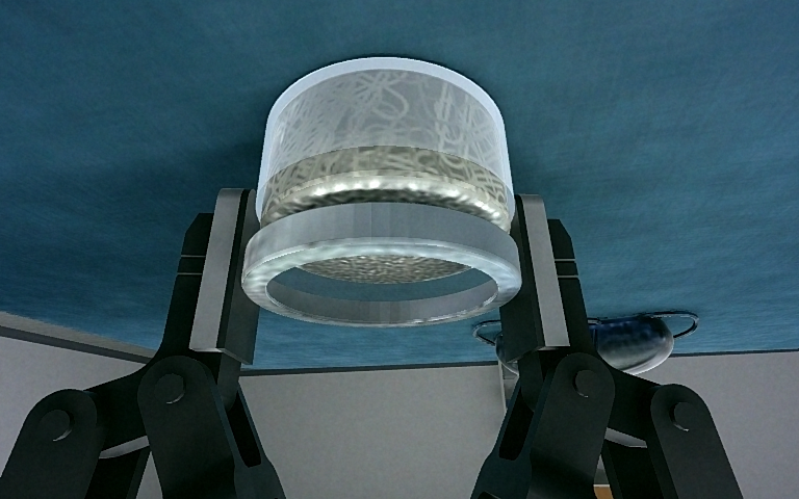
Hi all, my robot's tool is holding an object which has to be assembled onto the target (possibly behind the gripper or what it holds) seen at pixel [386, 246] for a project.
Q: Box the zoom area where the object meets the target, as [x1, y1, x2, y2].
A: [140, 0, 610, 470]
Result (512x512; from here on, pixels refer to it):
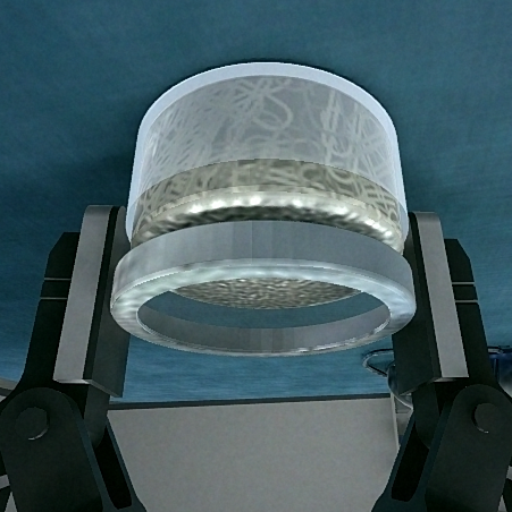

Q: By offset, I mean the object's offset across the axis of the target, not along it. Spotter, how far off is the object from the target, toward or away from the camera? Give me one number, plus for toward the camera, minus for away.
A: -5.1 mm

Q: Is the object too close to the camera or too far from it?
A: Too far

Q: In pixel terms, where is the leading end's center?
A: (265, 289)

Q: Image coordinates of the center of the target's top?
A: (268, 268)

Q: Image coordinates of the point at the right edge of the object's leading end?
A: (406, 289)

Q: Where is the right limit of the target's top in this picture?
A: (400, 268)

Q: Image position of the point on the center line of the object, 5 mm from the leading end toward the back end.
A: (265, 311)

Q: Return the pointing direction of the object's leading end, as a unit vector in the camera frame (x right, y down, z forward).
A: [-0.02, -0.92, 0.39]

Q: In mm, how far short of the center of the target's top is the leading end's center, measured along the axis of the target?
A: 2.9 mm

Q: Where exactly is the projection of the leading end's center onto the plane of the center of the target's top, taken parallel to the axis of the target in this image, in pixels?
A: (265, 277)

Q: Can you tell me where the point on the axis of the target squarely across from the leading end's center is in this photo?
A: (268, 281)
